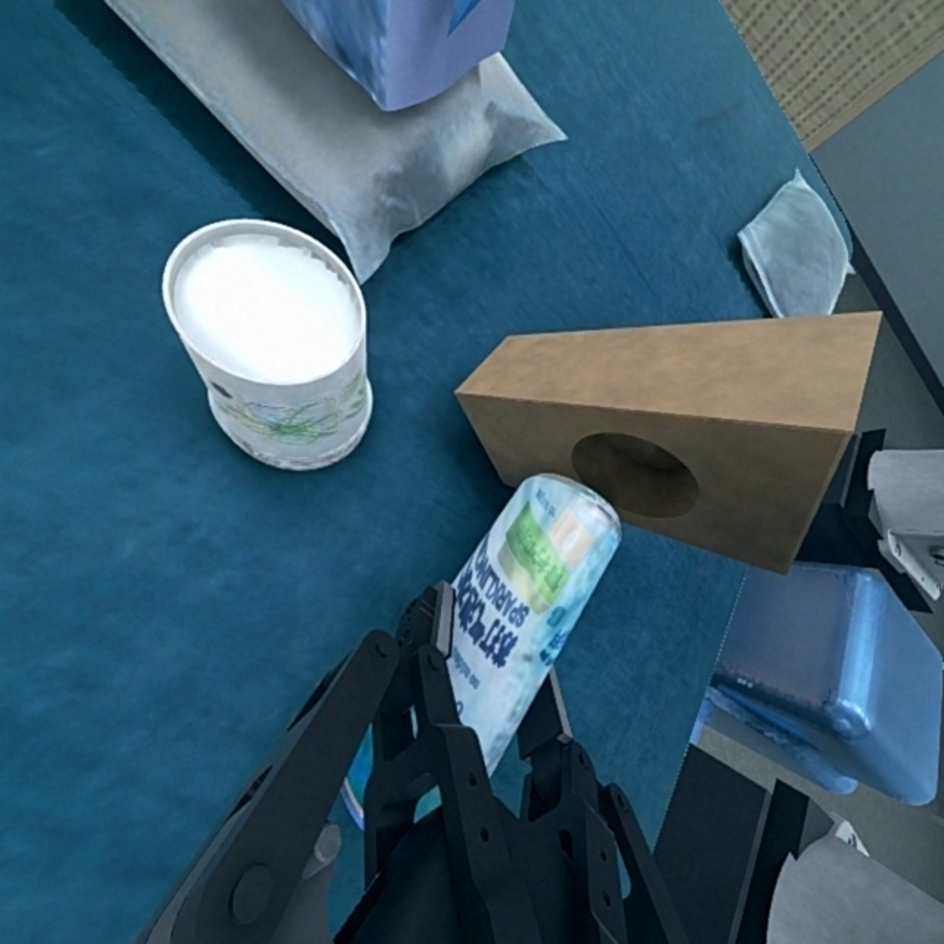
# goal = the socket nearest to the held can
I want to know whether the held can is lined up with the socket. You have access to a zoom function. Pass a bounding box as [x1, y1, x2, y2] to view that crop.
[350, 330, 740, 720]
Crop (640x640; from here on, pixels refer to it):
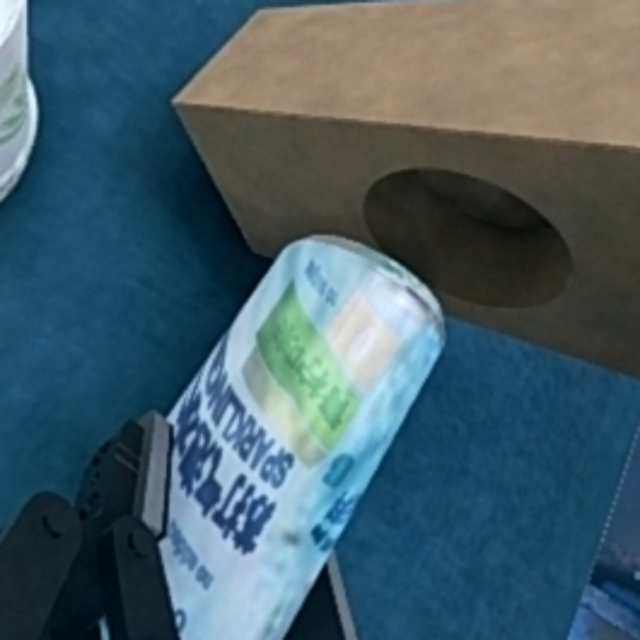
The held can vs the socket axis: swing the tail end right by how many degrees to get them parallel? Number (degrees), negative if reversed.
0
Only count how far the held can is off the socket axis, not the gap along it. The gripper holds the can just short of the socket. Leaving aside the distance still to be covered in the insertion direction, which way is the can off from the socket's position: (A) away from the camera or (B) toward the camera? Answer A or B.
A
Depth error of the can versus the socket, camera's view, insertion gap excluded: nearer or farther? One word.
farther
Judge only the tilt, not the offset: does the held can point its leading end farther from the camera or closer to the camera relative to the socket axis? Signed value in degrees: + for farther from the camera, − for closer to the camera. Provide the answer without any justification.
-6
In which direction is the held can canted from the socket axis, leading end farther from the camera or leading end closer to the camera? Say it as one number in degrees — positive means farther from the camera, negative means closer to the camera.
-6
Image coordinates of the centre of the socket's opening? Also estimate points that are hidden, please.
(456, 242)
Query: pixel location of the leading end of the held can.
(367, 282)
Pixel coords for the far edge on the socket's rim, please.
(426, 284)
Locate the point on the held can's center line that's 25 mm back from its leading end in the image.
(327, 347)
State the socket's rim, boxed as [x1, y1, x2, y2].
[362, 168, 573, 308]
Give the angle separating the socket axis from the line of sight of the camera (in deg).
55
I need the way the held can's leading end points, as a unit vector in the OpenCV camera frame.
[0.58, -0.77, 0.28]
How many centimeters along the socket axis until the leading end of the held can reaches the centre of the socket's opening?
1.17 cm
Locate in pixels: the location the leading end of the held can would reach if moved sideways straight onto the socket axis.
(437, 274)
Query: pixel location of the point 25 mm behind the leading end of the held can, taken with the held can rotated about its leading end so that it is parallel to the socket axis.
(328, 345)
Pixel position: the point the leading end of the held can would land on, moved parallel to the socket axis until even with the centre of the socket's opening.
(384, 254)
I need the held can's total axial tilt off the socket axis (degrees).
6
